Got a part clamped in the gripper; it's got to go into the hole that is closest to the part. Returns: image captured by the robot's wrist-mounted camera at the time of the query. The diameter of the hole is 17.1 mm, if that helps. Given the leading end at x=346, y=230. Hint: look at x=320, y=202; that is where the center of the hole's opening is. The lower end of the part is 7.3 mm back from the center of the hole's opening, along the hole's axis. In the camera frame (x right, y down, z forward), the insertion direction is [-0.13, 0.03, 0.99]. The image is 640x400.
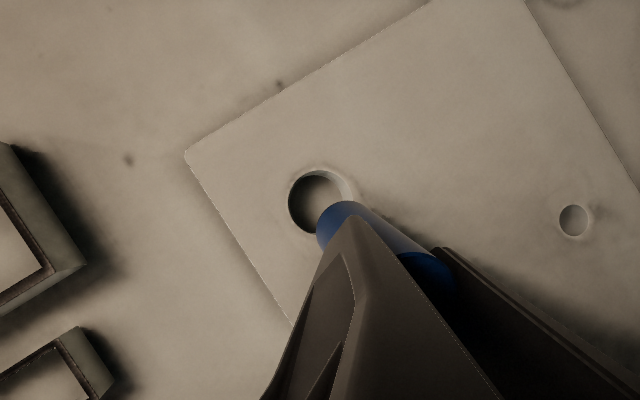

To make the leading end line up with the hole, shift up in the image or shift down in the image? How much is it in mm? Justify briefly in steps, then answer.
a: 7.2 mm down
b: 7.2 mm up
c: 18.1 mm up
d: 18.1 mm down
Leading end at x=346, y=230, hole at x=320, y=202
Gap along the axis ≈ 7.3 mm
Pushed straight in, it lands at x=341, y=229
Its miss has a component of 27.1 px down in the image
Scale that way ≈ 3.74 px/mm
Offset = 27.1 / 3.74 = 7.2 mm
Final answer: b
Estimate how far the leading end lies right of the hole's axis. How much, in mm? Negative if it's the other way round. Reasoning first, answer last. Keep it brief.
Leading end at x=346, y=230, hole at x=320, y=202
Gap along the axis ≈ 7.3 mm
Pushed straight in, it lands at x=341, y=229
Its miss has a component of 20.5 px right
Scale that way ≈ 3.69 px/mm
Offset = 20.5 / 3.69 = 5.6 mm
Final answer: 5.6
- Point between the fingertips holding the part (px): x=384, y=243
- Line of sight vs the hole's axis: 8 degrees
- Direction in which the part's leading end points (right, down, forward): [-0.14, -0.16, 0.98]
